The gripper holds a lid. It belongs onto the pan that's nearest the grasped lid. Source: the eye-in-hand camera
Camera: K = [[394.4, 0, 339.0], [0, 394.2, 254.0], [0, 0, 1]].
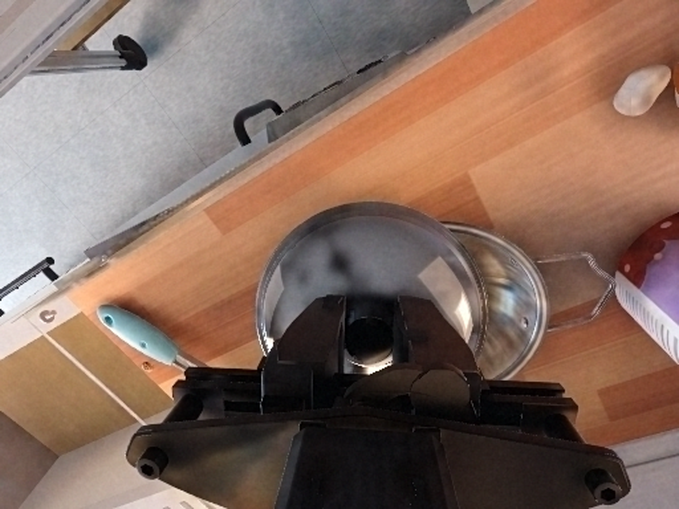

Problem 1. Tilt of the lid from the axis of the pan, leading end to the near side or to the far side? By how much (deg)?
Far side, 16°
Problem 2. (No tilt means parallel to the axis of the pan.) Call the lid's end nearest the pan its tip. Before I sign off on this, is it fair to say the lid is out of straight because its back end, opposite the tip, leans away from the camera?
No
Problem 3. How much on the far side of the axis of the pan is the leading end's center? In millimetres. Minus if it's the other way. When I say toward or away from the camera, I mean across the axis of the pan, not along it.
-16
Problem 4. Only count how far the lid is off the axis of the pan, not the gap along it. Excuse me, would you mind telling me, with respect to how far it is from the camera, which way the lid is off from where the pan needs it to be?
Too near the camera
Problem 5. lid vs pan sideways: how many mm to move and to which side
25 mm, right
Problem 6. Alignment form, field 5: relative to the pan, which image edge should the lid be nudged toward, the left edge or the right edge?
Right edge
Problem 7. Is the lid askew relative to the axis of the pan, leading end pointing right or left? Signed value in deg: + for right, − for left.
-3
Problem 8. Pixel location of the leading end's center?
[369, 316]
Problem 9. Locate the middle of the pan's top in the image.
[431, 325]
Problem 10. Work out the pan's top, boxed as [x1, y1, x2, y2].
[321, 221, 550, 405]
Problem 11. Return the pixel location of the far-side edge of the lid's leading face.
[381, 420]
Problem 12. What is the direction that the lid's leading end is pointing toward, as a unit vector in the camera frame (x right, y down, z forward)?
[0.08, -0.19, 0.98]
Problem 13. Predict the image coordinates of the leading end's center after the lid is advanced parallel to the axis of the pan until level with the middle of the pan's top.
[370, 297]
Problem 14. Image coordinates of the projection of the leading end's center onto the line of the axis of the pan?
[435, 345]
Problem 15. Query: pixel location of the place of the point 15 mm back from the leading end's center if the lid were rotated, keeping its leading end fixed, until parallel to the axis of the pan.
[368, 341]
